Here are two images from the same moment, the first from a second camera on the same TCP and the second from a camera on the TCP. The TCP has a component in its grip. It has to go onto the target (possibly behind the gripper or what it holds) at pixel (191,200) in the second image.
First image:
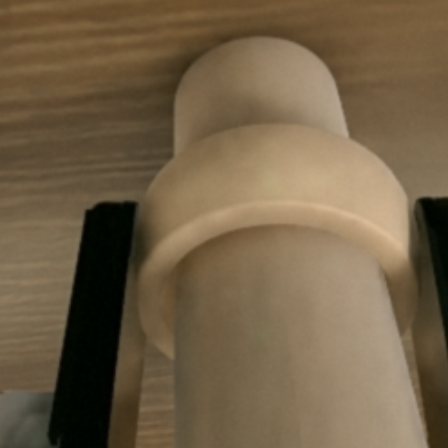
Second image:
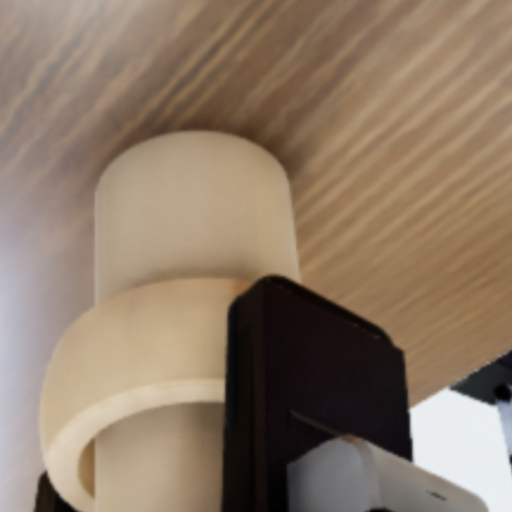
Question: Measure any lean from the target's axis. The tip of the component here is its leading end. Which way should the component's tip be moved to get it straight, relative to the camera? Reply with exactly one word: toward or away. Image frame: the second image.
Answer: toward
